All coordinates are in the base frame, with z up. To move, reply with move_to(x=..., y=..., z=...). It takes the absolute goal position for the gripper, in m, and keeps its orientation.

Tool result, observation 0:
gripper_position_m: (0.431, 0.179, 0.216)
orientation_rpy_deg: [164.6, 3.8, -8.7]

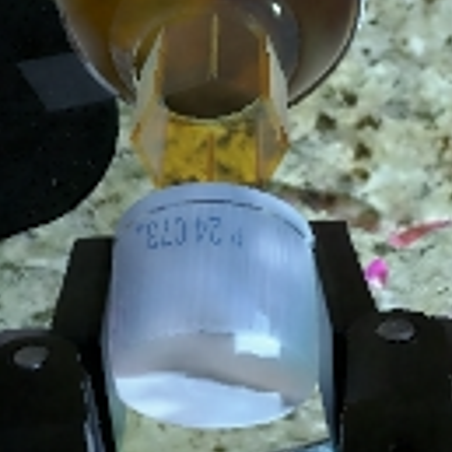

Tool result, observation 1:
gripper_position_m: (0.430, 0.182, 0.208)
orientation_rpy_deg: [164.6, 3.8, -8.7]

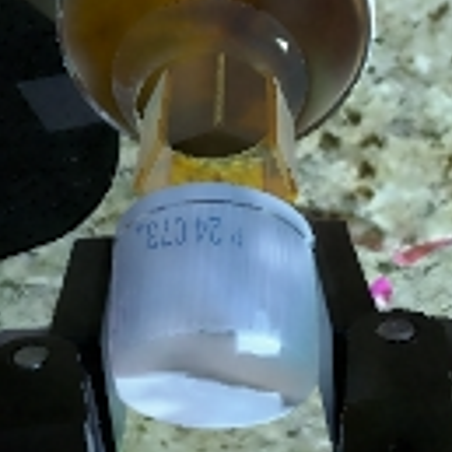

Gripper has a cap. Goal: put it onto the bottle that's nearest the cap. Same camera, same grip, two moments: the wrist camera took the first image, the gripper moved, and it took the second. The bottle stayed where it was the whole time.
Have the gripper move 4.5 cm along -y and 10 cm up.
move_to(x=0.430, y=0.137, z=0.308)

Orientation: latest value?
[164.6, 3.8, -8.7]

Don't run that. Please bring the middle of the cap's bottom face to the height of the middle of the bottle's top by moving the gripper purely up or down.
move_to(x=0.430, y=0.182, z=0.201)
